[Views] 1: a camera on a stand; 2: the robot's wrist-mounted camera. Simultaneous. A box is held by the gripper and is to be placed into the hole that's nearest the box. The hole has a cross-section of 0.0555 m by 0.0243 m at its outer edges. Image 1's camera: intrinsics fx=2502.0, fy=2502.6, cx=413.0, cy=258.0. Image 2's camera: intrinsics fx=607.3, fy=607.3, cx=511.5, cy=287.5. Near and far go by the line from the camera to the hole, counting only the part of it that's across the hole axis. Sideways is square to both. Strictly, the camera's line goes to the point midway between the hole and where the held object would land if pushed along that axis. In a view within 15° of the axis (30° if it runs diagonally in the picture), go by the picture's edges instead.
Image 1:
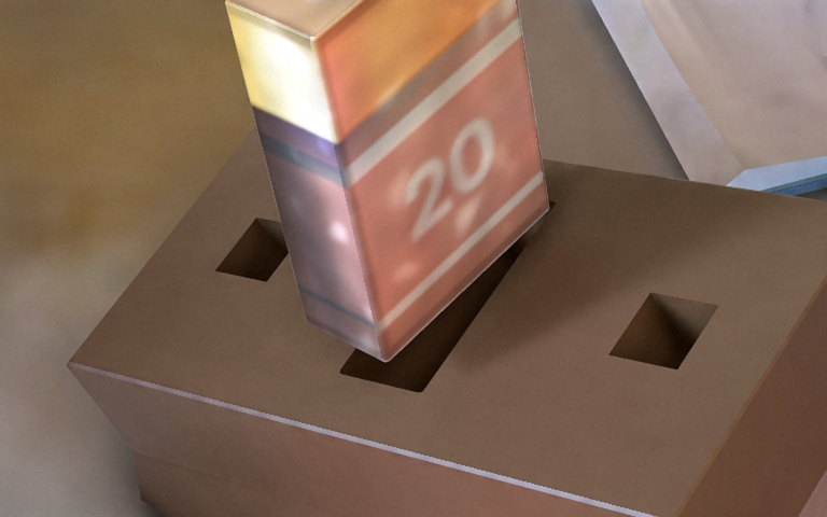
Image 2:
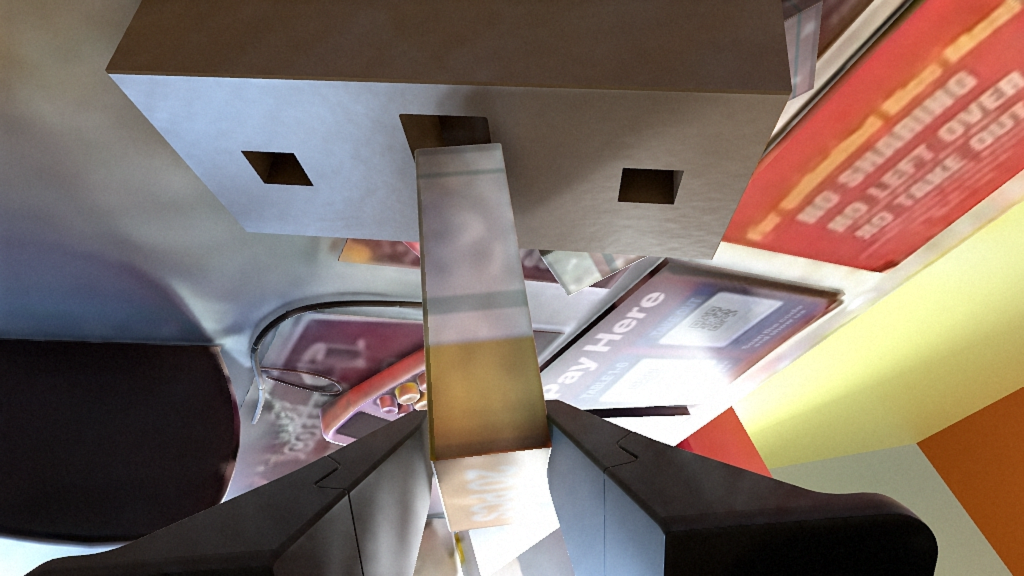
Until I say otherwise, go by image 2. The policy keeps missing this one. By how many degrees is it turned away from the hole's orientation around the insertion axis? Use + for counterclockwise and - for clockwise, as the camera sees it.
-5°

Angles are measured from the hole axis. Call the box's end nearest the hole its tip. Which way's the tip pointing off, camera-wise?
Away from the camera.

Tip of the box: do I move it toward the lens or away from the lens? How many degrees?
Toward the lens, 12°

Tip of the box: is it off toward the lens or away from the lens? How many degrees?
Away from the lens, 12°

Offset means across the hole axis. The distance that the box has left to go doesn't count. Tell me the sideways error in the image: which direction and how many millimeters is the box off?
Right, 3.5 mm

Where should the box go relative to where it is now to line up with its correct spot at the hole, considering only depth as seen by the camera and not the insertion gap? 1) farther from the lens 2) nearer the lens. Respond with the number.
2

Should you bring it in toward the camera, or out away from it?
In toward the camera

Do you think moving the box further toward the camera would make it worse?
No

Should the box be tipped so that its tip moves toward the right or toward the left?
Its tip should move toward the right.
